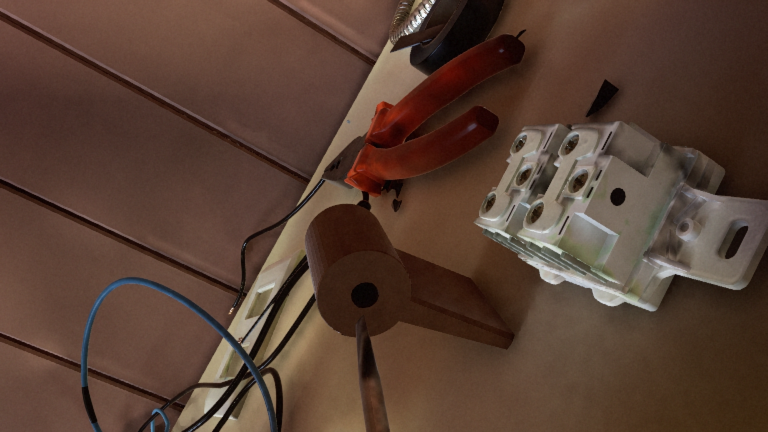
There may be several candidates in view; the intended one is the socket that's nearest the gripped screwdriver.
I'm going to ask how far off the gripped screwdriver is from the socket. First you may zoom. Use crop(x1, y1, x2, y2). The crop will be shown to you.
crop(200, 150, 450, 400)
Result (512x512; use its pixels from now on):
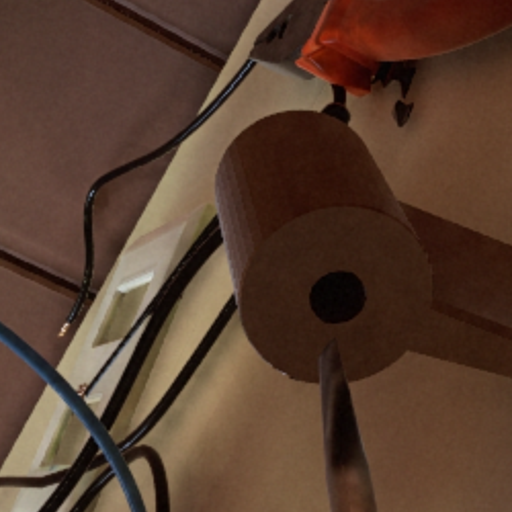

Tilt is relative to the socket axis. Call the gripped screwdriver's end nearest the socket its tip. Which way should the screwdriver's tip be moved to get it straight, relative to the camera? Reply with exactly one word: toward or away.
away

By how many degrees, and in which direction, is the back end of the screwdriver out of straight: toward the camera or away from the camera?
15°, away from the camera

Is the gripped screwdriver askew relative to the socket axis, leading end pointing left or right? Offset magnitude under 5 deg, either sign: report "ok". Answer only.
Right

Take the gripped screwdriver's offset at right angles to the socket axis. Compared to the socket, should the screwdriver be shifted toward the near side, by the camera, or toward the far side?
Toward the far side, 6.4 mm.

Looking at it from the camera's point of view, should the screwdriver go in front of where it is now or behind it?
behind
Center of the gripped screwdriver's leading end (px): (326, 348)
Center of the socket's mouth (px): (338, 297)
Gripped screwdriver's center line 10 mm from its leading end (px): (337, 411)
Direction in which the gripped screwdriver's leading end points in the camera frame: [-0.15, -0.57, 0.81]
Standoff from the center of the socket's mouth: 24.1 mm
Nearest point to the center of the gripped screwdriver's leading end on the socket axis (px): (370, 383)
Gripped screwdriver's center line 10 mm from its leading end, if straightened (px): (340, 390)
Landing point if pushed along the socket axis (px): (299, 266)
